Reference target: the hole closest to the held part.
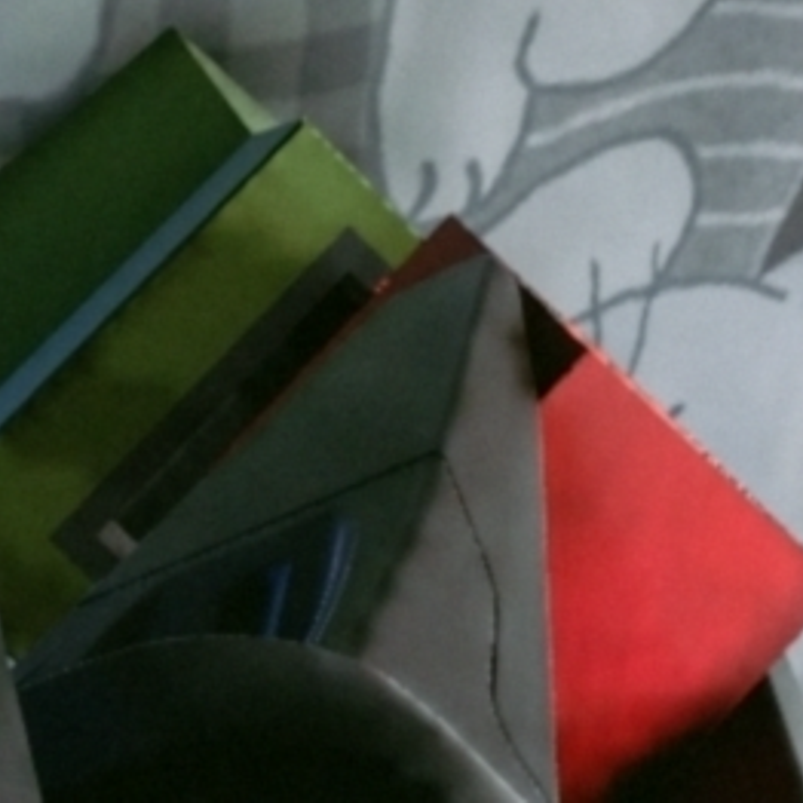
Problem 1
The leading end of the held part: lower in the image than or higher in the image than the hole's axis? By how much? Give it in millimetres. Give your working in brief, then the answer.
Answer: Leading end at (445, 440), hole at (351, 522)
Gap along the axis ≈ 9.6 mm
Pushed straight in, it lands at (420, 425)
Its miss has a component of 94.6 px up in the image
Scale that way ≈ 11.01 px/mm
Offset = 94.6 / 11.01 = 8.6 mm
=> Higher, 8.6 mm
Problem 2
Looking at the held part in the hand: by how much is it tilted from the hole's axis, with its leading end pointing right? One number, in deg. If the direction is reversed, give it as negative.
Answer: -5
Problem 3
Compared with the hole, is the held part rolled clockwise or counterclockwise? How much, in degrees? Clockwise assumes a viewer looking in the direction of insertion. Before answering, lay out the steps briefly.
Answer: Across its leading end, its midline runs from (328, 566) to (562, 315)
Matched to the hole, that would run from (321, 560) to (568, 322)
So it's rolled about 4° counterclockwise
=> Counterclockwise, 4°
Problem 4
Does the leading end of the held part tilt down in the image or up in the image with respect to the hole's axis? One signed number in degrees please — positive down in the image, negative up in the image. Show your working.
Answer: Leading end at (445, 440)
20 mm back along its center line: (528, 559)
If it were straight, that would be at (512, 479)
The difference has a component of 82.7 px down in the image
At about 13.57 px/mm, that's 82.7 / 13.57 = 6.1 mm
Its rear end leans asin(6.1 / 20) = 18° that way, so its leading end points up in the image
=> -18
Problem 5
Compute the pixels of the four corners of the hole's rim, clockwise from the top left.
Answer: (349, 270), (589, 510), (353, 781), (96, 535)
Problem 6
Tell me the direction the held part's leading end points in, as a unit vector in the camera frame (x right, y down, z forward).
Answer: [-0.28, -0.23, 0.93]
